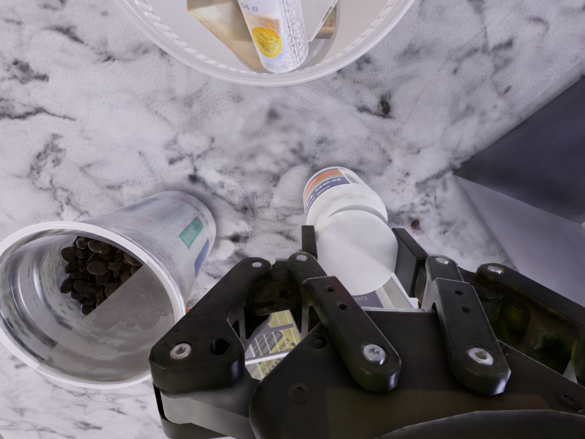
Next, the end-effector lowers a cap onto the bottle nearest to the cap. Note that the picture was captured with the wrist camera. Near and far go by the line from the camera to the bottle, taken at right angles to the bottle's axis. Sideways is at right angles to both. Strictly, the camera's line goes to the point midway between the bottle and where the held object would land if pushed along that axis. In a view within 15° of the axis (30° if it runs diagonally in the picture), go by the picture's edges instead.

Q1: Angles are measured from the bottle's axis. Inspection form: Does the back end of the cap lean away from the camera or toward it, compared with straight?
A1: The back end leans 3° toward the camera.

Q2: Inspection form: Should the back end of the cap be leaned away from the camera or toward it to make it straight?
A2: The back end should be leaned 3° away from the camera.

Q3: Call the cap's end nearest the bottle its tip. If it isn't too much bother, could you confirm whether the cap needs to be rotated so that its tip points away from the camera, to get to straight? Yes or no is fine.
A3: No

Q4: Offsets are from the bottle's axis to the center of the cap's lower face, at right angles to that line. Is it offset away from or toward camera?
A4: Away

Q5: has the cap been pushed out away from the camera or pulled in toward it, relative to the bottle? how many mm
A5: pushed out away from the camera, 4.0 mm

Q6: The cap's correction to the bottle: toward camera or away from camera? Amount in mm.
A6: Toward camera, 4.0 mm.

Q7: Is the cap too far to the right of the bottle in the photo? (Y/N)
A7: N

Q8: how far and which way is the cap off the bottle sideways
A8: 3.8 mm left

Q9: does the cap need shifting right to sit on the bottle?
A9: yes
